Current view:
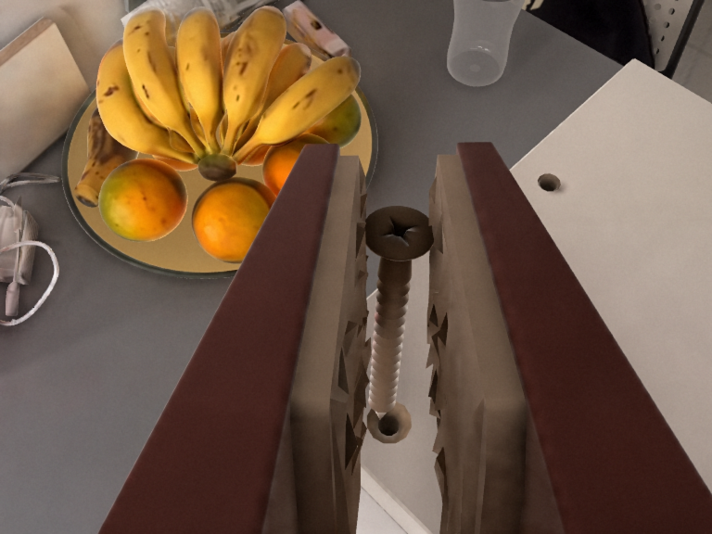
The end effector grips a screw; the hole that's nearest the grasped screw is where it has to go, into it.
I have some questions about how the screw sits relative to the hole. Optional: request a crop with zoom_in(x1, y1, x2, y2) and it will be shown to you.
zoom_in(260, 204, 590, 534)
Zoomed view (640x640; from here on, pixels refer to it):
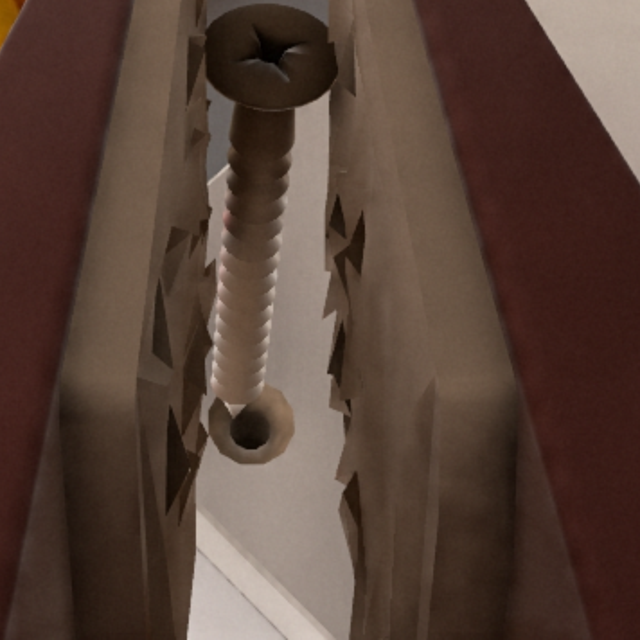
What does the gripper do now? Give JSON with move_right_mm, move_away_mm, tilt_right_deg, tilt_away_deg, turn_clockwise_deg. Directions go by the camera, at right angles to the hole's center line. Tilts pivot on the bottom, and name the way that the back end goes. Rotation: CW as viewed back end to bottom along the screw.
{"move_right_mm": 1.4, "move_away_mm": 7.1, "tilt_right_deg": 0, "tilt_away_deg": -12, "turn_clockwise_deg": 0}
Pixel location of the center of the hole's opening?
(251,422)
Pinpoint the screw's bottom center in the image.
(233,418)
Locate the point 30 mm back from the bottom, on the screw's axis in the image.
(261,137)
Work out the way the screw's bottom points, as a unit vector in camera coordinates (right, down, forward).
[-0.02, 0.67, 0.74]
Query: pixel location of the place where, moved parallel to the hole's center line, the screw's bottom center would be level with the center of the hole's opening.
(226,500)
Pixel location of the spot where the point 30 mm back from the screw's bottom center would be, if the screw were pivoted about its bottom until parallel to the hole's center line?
(249,236)
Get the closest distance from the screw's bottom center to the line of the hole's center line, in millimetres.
7.3 mm
